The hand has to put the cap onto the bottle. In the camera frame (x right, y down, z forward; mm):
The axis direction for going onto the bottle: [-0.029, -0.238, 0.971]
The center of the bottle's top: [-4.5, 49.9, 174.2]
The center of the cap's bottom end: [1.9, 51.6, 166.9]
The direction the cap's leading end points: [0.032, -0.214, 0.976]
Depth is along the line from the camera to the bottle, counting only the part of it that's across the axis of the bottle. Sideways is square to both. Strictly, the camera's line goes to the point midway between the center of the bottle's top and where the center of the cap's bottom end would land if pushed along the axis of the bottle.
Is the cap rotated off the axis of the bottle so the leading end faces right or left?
right
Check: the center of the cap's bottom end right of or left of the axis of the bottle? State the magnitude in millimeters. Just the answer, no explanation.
right, 6.1 mm
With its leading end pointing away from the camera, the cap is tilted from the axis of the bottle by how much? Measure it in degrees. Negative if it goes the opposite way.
2
